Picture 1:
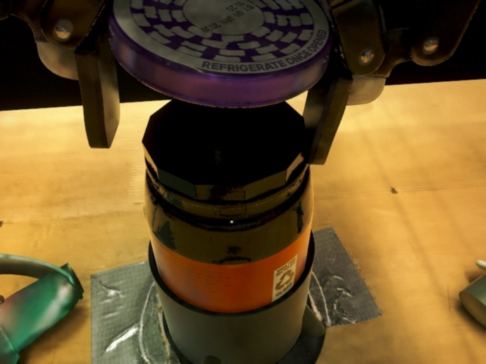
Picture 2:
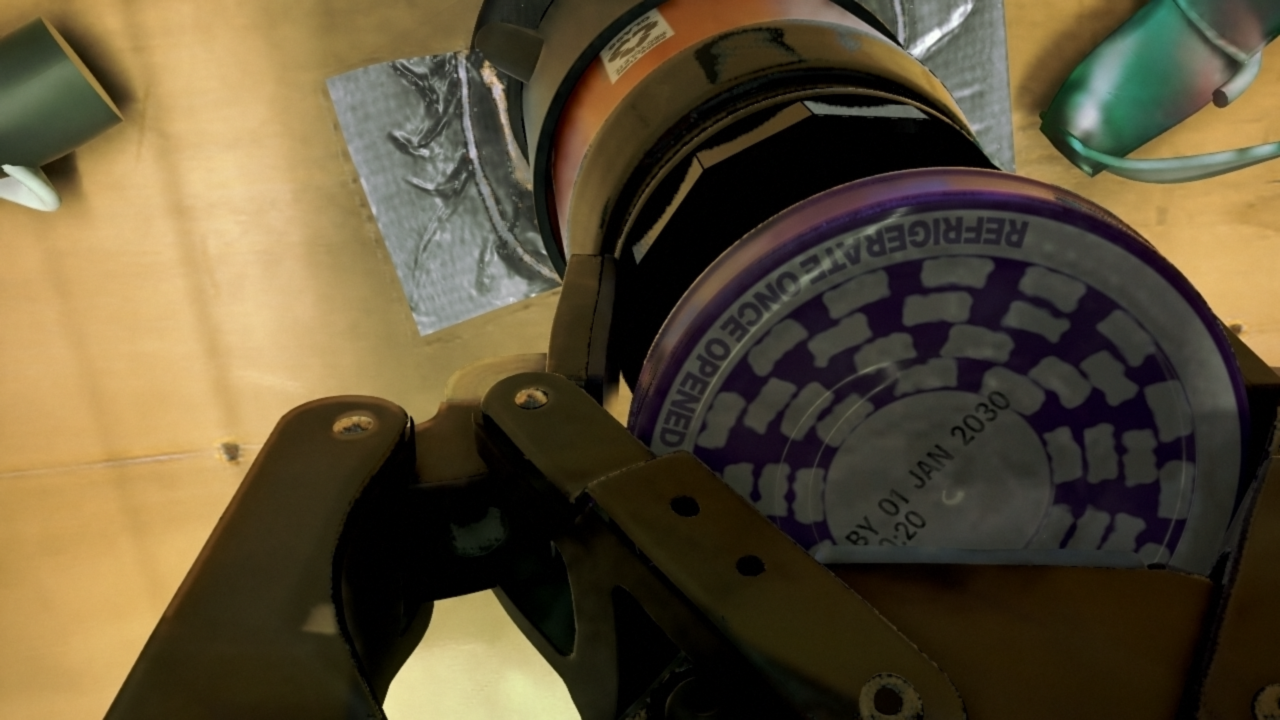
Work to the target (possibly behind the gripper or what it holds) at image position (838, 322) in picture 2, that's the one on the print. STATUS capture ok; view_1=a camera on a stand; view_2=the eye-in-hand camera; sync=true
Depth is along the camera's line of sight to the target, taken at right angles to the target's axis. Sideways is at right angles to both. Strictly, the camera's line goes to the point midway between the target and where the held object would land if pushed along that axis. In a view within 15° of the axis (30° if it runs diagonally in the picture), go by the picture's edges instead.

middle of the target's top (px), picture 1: [225, 128]
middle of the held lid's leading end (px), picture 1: [221, 37]
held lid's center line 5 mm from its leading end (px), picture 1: [223, 22]
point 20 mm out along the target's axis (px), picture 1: [223, 79]
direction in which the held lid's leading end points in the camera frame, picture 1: [-0.13, 0.64, 0.76]
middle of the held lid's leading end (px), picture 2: [919, 459]
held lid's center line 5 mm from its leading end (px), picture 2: [929, 480]
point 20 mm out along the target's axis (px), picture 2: [883, 390]
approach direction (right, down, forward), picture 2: [-0.12, -0.45, 0.88]
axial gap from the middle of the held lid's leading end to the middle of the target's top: 33.6 mm
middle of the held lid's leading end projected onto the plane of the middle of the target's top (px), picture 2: [836, 332]
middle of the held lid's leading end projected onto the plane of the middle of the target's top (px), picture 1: [225, 126]
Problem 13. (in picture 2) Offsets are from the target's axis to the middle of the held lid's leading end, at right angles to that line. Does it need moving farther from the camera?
No.
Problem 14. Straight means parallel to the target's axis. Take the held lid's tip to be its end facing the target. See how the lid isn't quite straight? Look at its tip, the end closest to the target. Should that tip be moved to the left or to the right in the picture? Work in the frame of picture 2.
Left
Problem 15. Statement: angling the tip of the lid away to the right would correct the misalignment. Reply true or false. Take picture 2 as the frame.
false
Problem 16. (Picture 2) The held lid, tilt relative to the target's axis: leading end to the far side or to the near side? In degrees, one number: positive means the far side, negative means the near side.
+9
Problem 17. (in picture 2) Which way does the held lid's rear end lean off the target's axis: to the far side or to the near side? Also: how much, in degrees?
9 deg to the near side
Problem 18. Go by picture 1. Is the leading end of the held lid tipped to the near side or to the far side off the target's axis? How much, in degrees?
6 deg to the far side
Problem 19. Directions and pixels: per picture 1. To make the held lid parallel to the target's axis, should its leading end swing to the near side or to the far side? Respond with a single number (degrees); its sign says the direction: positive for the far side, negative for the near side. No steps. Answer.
-6
